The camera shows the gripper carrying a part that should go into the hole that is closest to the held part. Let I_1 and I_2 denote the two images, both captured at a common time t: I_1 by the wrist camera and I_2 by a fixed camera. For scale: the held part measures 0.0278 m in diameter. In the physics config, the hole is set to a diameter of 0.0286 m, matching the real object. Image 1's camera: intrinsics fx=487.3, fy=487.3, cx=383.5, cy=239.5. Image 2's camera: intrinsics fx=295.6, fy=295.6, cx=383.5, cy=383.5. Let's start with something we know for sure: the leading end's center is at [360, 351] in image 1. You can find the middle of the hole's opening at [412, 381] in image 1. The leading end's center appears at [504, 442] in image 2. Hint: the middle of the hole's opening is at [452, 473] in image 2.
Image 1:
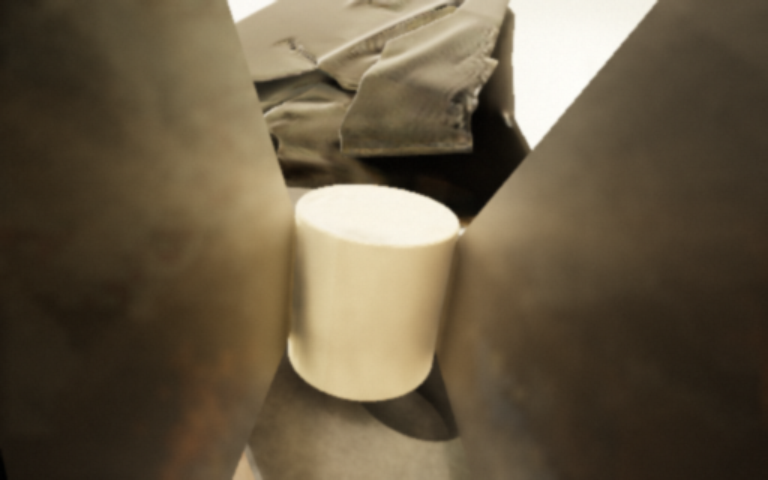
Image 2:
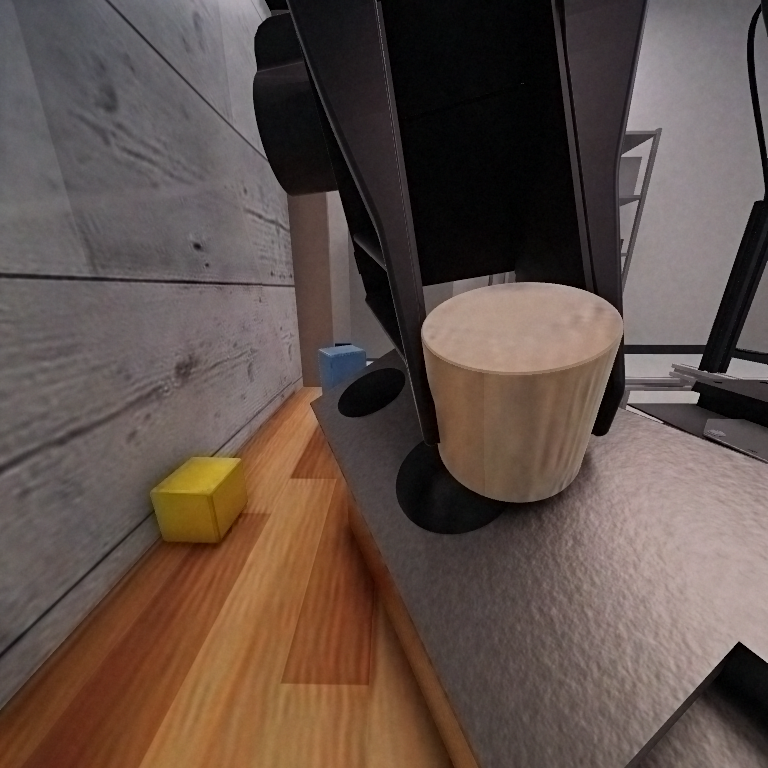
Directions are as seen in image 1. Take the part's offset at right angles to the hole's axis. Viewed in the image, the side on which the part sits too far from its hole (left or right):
Left
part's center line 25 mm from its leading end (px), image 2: [509, 342]
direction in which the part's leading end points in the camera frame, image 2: [0.21, 0.77, 0.60]
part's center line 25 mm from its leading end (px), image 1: [375, 234]

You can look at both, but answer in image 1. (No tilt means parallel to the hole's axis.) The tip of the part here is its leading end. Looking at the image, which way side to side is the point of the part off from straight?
Right

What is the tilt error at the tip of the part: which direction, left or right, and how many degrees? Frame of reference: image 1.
Right, 13°
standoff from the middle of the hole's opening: 5.1 mm
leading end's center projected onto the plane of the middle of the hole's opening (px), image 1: [352, 370]
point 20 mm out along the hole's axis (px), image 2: [423, 411]
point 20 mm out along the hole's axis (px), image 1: [450, 306]
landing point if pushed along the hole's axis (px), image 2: [508, 458]

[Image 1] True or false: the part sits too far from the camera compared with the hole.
False

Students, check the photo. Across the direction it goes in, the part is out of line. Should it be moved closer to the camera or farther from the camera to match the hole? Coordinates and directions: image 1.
Farther

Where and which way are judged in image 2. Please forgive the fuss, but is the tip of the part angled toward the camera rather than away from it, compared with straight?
No
